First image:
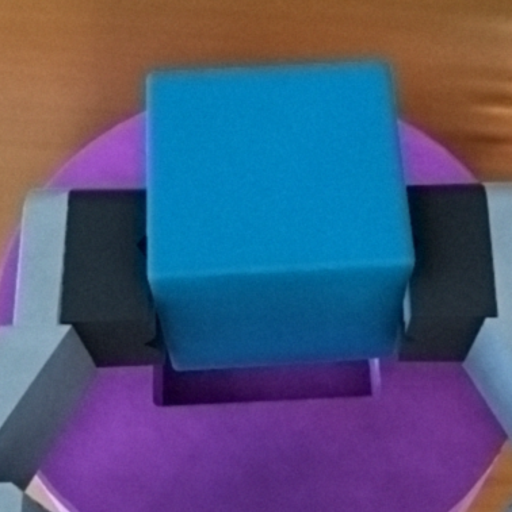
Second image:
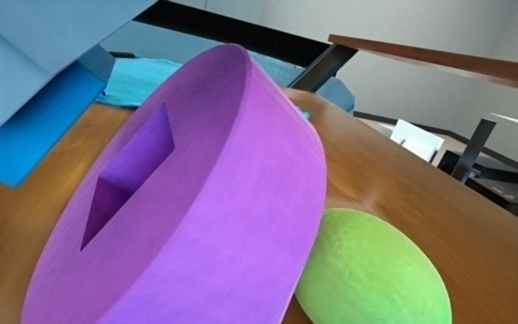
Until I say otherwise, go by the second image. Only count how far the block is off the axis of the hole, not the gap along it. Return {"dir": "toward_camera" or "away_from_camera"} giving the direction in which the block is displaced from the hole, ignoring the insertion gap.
{"dir": "away_from_camera"}
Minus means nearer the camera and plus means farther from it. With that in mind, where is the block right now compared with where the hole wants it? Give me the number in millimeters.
+0.8 mm
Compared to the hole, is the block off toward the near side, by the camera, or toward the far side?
Toward the far side, 0.8 mm.
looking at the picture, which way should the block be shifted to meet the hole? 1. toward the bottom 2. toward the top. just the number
1
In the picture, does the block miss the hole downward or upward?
It misses upward in the picture.
